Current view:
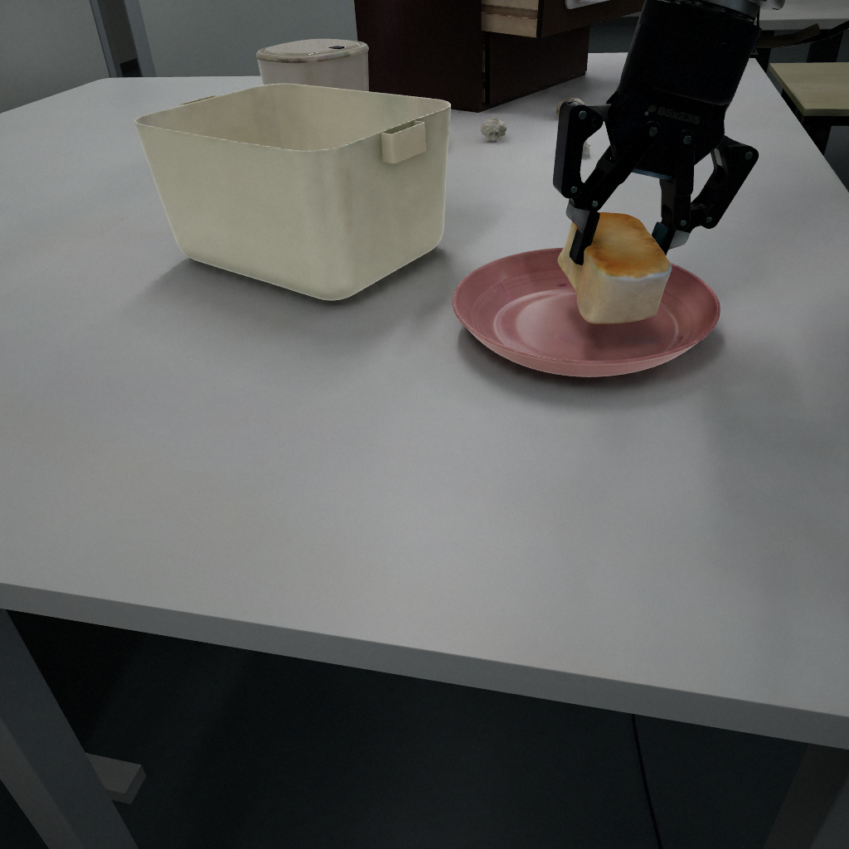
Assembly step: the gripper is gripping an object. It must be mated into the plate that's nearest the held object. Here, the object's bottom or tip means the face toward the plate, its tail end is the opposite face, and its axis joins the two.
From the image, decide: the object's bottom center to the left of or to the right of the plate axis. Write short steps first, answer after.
Bottom at (606, 287), plate at (582, 296)
Gap along the axis ≈ 6.6 mm
Pushed straight in, it lands at (605, 295)
Its miss has a component of 22.6 px right
Scale that way ≈ 1.33 px/mm
Offset = 22.6 / 1.33 = 17.0 mm
=> Right
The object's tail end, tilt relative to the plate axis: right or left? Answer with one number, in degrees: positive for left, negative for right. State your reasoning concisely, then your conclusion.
Bottom at (606, 287)
30 mm back along its center line: (613, 251)
If it were straight, that would be at (609, 249)
The difference has a component of 3.4 px right
At about 1.39 px/mm, that's 3.4 / 1.39 = 2.4 mm
Its tail end leans asin(2.4 / 30) = 5° that way, so its bottom points left
=> -5
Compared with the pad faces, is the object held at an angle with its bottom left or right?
Right
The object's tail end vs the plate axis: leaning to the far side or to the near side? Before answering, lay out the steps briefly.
Bottom at (606, 287)
30 mm back along its center line: (613, 251)
If it were straight, that would be at (609, 249)
The difference has a component of 1.0 px to the near side
At about 0.52 px/mm, that's 1.0 / 0.52 = 1.9 mm
Its tail end leans asin(1.9 / 30) = 4° that way, so its bottom points to the far side
=> Near side
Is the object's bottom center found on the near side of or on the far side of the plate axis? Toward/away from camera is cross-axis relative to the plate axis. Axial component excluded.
Far side
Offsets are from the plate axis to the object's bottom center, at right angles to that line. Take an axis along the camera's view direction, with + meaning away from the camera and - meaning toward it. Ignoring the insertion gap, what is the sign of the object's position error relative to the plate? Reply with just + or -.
+
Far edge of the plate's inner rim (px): (588, 248)
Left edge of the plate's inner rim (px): (457, 290)
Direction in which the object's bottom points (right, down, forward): [-0.02, 0.77, 0.64]
